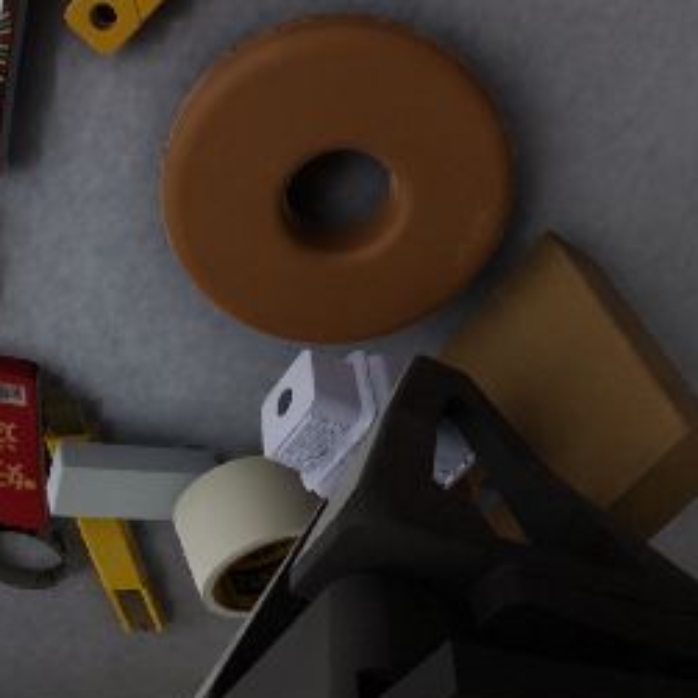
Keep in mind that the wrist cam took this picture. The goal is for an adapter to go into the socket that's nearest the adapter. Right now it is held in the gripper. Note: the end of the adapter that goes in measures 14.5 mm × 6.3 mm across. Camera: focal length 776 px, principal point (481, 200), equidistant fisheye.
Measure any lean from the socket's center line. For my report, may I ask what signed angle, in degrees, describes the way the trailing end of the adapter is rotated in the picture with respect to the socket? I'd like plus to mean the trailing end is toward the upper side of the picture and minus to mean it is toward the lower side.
-2.6°
